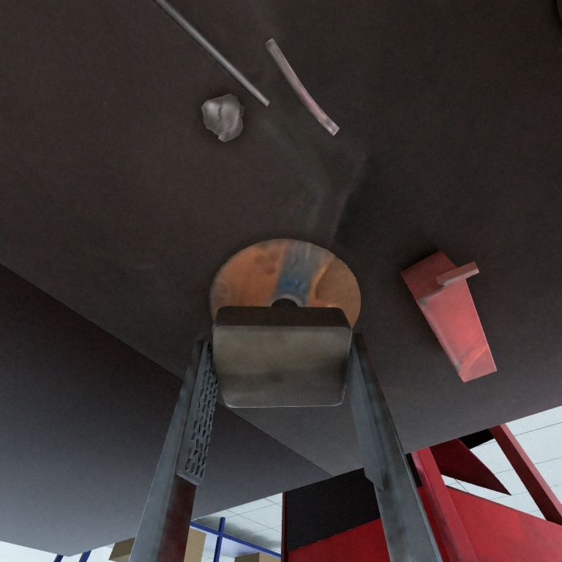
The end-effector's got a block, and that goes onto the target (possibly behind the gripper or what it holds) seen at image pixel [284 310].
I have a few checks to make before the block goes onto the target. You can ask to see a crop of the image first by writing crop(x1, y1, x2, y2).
crop(80, 130, 380, 430)
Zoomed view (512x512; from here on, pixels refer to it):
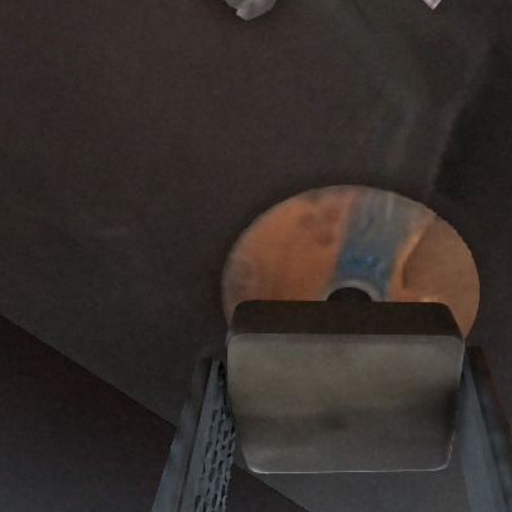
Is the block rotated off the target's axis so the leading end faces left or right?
left
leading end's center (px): [342, 376]
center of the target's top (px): [349, 306]
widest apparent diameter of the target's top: 259 px
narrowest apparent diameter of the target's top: 206 px
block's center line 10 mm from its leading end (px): [342, 404]
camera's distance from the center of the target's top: 15.6 cm
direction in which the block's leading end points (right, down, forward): [-0.01, -0.55, 0.83]
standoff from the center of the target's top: 3.2 cm
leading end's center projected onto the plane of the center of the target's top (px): [344, 307]
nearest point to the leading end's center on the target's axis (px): [347, 375]
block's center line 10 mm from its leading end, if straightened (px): [341, 403]
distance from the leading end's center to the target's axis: 0.2 cm
